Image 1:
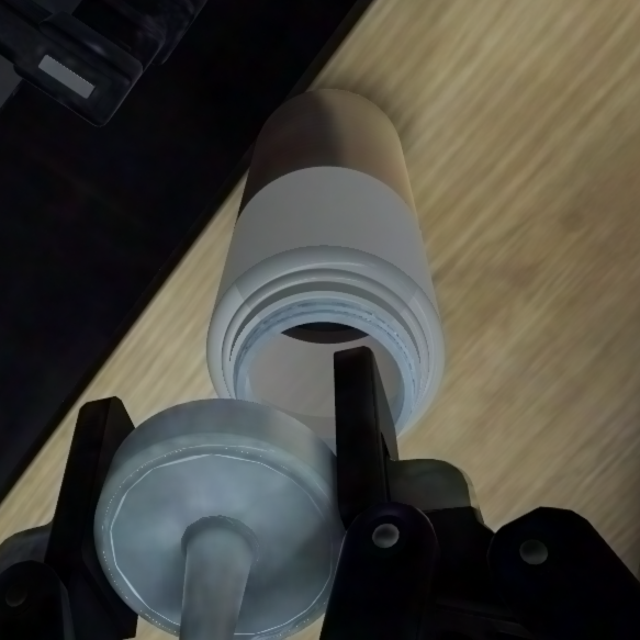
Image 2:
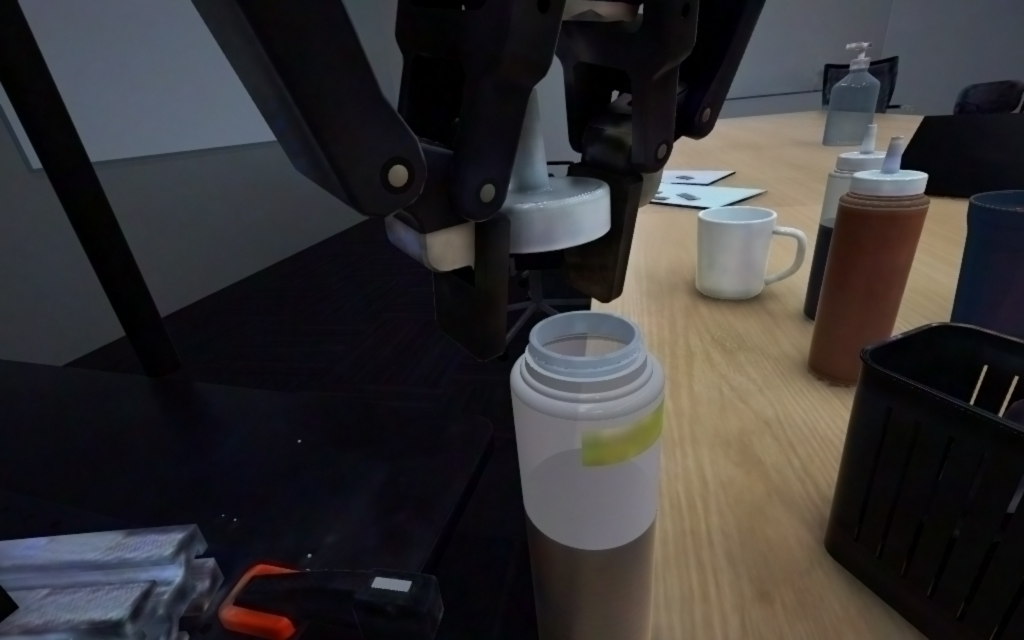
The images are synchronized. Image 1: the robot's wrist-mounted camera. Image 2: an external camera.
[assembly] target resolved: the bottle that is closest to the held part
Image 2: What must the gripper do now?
Move the held part 12.9 mm to the right and 7.8 mm away from the viewer. Then guide it straight on.
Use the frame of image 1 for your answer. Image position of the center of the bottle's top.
(323, 393)
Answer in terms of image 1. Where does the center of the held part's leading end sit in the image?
(227, 504)
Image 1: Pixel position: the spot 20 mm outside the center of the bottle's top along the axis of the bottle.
(322, 453)
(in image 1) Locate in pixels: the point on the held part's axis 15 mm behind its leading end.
(217, 568)
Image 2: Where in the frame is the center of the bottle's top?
(584, 332)
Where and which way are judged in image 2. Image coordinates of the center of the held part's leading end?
(533, 230)
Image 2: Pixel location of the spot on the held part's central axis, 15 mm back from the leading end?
(528, 171)
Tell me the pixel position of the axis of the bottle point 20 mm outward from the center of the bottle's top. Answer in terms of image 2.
(582, 270)
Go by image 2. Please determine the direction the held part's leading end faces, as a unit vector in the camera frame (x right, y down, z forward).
[0.10, 0.90, 0.42]
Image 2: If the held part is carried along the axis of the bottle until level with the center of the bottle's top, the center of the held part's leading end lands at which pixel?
(541, 346)
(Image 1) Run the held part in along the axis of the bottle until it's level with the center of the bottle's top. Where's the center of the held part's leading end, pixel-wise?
(245, 394)
